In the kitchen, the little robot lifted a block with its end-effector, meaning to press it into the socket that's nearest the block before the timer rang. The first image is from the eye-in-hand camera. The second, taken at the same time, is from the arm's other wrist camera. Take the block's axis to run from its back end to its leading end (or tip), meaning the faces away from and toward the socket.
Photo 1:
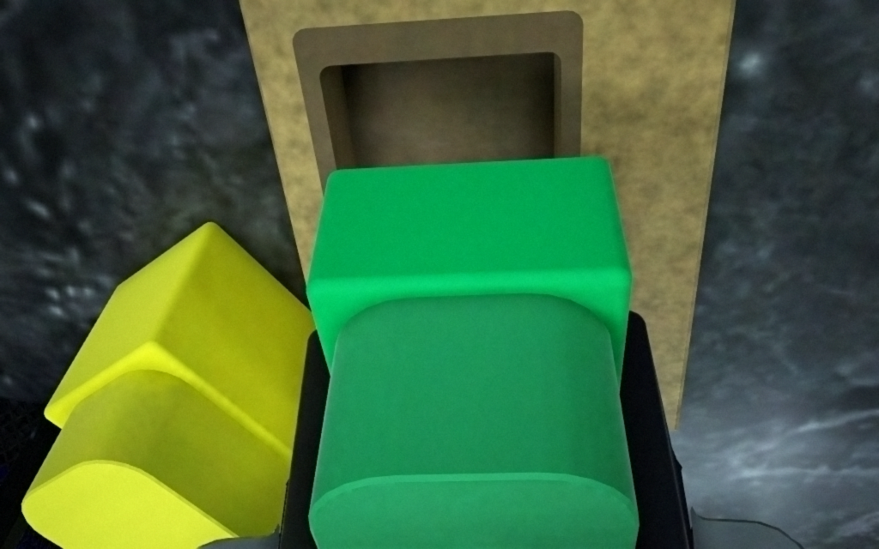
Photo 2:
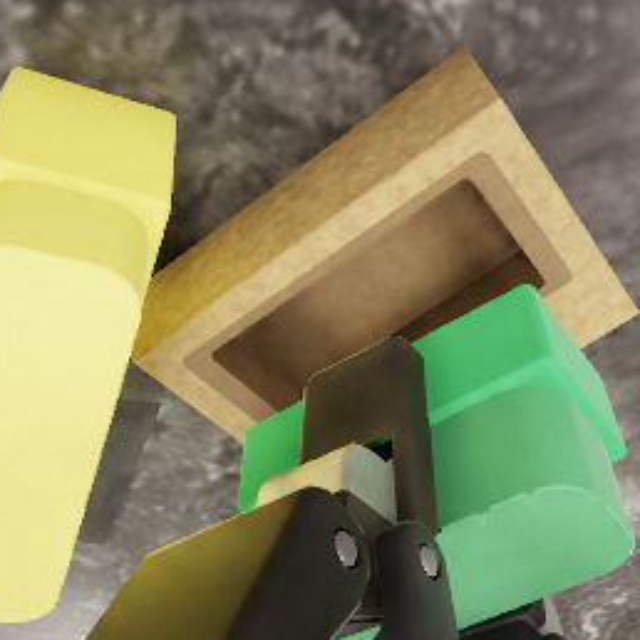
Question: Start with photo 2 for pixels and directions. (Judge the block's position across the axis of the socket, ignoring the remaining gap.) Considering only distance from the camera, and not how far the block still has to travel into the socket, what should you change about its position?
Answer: Move it closer to the camera

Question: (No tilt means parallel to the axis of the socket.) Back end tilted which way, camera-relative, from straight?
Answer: Away from the camera.

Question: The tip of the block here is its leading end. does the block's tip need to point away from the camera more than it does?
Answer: yes

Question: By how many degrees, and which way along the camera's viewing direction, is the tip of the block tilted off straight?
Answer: 3° toward the camera

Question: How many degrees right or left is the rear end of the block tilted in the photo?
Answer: 7° left.

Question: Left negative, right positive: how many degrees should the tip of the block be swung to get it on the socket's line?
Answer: -7°

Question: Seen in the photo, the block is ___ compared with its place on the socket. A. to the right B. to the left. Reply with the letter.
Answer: A

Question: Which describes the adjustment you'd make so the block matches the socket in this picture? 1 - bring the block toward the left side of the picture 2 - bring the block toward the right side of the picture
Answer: 1
